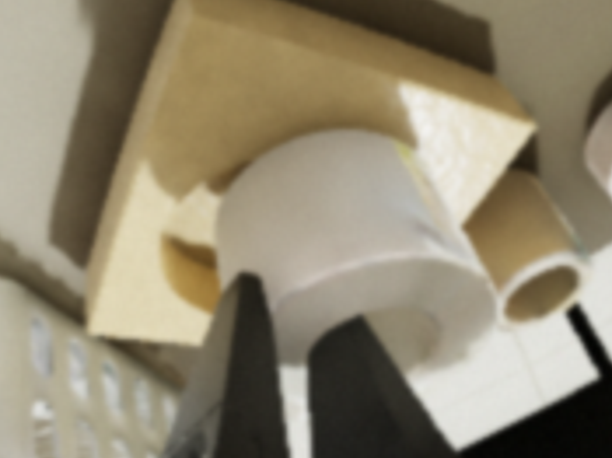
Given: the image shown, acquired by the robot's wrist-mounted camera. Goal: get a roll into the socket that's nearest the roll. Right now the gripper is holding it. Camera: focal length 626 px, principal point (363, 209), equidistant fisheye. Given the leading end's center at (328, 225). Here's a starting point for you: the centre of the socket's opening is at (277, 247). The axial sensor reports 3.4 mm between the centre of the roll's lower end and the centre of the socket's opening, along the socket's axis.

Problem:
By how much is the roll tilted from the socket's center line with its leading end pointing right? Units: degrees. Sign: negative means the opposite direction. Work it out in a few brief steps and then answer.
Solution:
Leading end at (328, 225)
20 mm back along its center line: (347, 281)
If it were straight, that would be at (349, 283)
The difference has a component of 1.2 px left
At about 4.16 px/mm, that's 1.2 / 4.16 = 0.3 mm
Its rear end leans asin(0.3 / 20) = 1° that way, so its leading end points right
Answer: 1
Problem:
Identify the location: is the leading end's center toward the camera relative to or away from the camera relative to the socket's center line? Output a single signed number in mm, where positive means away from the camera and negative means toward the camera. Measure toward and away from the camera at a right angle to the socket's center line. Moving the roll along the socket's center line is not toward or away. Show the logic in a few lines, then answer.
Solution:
Leading end at (328, 225), socket at (277, 247)
Gap along the axis ≈ 3.4 mm
Pushed straight in, it lands at (325, 216)
Its miss has a component of 16.0 px toward the camera
Scale that way ≈ 2.51 px/mm
Offset = 16.0 / 2.51 = 6.4 mm
Answer: -6.4
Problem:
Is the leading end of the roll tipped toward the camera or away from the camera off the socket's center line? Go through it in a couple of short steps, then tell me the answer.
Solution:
Leading end at (328, 225)
20 mm back along its center line: (347, 281)
If it were straight, that would be at (349, 283)
The difference has a component of 2.5 px toward the camera
At about 2.49 px/mm, that's 2.5 / 2.49 = 1.0 mm
Its rear end leans asin(1.0 / 20) = 3° that way, so its leading end points away from the camera
Answer: away
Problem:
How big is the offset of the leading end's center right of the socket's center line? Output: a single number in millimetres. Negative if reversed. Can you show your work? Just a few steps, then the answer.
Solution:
Leading end at (328, 225), socket at (277, 247)
Gap along the axis ≈ 3.4 mm
Pushed straight in, it lands at (325, 216)
Its miss has a component of 55.0 px right
Scale that way ≈ 3.72 px/mm
Offset = 55.0 / 3.72 = 14.8 mm
Answer: 14.8
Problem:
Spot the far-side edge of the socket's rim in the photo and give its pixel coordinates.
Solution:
(301, 312)
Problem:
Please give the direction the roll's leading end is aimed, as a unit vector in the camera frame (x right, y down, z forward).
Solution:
[-0.27, -0.65, 0.71]
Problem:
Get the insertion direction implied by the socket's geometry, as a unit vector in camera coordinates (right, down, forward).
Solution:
[-0.29, -0.68, 0.67]
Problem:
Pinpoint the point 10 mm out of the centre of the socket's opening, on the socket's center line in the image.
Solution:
(285, 275)
